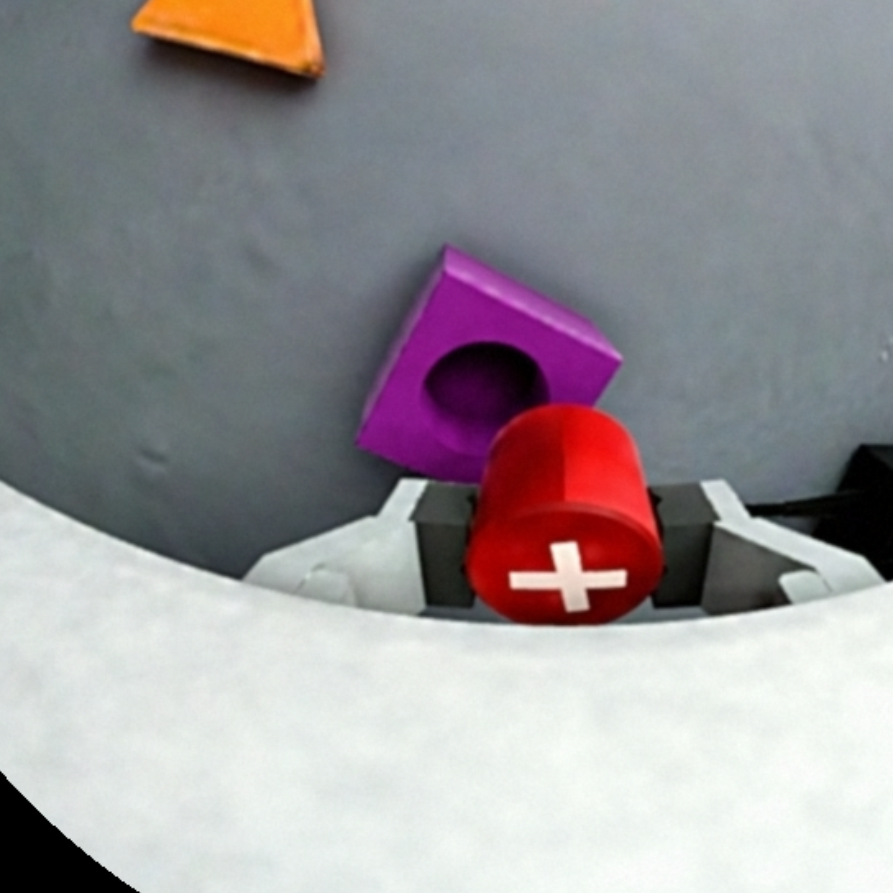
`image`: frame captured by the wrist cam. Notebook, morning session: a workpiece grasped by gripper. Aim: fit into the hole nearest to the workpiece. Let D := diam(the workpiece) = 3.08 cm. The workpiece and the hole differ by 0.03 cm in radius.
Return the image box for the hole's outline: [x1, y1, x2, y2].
[419, 341, 549, 455]

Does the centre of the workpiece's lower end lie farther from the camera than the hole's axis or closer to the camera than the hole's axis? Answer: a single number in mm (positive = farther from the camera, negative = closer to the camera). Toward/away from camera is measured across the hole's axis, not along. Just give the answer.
6.3

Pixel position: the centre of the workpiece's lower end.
(562, 467)

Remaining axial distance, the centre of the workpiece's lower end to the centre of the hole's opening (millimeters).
24.7 mm

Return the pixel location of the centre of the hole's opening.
(485, 402)

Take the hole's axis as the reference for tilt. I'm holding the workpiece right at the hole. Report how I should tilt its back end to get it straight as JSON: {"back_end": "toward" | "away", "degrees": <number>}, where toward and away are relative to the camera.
{"back_end": "away", "degrees": 3}

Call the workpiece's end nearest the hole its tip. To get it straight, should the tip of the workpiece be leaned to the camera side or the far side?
Lean it 3° to the camera side.

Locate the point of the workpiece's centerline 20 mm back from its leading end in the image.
(563, 533)

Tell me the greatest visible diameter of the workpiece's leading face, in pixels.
151

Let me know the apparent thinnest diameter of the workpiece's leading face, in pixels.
120

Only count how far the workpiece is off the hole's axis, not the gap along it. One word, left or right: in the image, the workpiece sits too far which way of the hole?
right

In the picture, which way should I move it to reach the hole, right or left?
left

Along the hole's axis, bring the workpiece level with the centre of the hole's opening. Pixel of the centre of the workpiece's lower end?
(540, 410)

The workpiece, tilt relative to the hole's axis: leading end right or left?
Right

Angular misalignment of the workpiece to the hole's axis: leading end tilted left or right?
Right

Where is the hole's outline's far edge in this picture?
(501, 453)

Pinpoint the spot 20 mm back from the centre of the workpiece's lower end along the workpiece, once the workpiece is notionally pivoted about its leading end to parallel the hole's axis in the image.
(588, 531)
